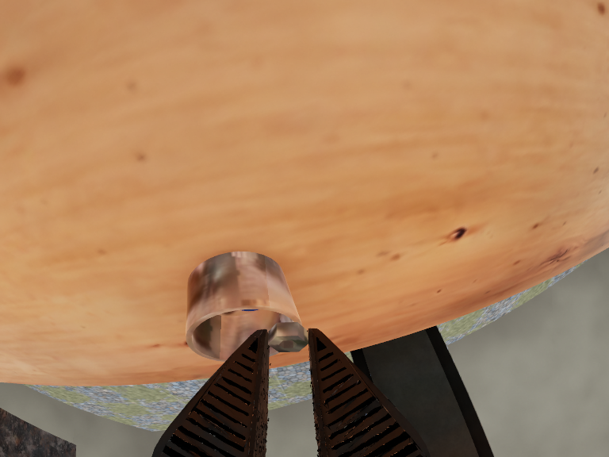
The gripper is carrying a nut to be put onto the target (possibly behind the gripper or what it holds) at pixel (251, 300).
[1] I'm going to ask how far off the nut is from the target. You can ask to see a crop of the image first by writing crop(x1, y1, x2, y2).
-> crop(200, 200, 390, 390)
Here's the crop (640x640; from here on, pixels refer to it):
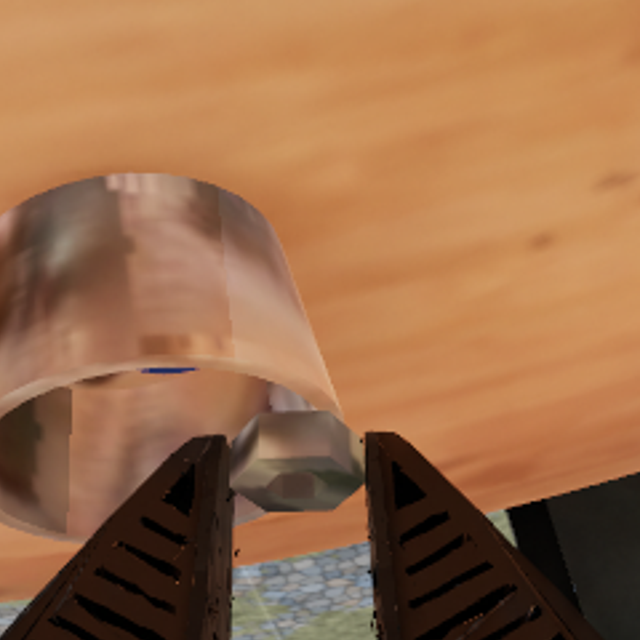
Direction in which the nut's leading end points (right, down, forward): [-0.04, -0.65, 0.76]
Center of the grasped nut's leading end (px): x=296, y=441
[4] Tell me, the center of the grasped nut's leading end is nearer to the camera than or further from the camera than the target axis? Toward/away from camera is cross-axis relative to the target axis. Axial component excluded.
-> Nearer
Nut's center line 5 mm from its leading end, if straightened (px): x=305, y=486
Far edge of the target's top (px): x=182, y=373
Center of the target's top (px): x=173, y=337
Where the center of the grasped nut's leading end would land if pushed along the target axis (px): x=264, y=279
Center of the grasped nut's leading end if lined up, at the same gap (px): x=194, y=495
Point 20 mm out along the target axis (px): x=194, y=492
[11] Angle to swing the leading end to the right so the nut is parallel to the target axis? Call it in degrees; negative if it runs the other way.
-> -9.7
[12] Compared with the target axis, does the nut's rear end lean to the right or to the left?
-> Left
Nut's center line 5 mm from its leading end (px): x=297, y=485
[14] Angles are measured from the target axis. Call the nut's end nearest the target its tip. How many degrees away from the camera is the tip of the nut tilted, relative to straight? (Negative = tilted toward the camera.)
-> 2.6°
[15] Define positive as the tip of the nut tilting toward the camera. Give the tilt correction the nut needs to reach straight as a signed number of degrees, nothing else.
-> 2.6
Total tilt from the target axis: 10.1°
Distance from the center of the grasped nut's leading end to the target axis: 14.0 mm
